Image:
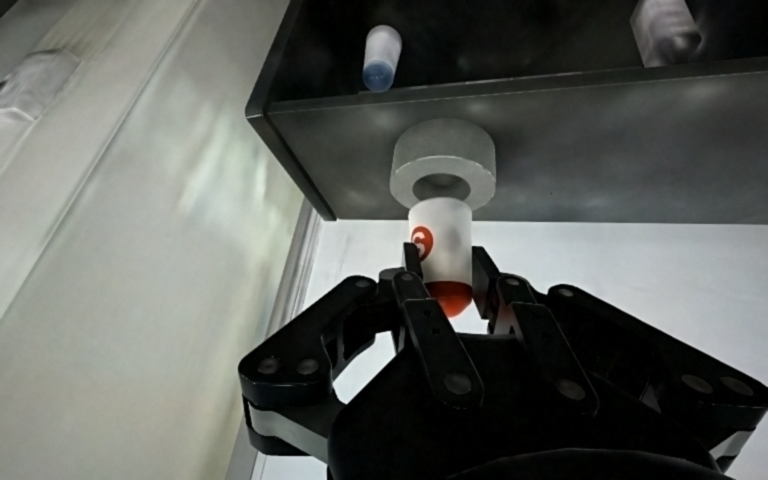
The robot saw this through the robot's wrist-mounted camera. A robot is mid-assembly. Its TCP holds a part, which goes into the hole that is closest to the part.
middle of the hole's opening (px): (440, 190)
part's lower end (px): (439, 212)
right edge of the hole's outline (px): (470, 191)
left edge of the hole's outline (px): (412, 190)
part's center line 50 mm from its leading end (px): (443, 297)
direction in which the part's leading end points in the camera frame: [0.03, -0.90, 0.43]
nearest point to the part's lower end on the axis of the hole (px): (439, 221)
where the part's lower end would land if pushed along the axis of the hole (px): (441, 181)
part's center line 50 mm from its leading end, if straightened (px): (434, 297)
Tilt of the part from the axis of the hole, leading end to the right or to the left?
left
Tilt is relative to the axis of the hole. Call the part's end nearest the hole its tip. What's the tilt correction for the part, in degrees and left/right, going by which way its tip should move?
5° right
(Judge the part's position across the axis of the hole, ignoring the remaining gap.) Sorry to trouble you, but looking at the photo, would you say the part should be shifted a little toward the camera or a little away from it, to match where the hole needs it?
away
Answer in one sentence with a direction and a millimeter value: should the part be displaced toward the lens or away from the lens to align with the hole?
It should be displaced 11 mm away from the lens.
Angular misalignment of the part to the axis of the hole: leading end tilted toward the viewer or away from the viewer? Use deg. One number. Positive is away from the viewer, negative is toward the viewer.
0
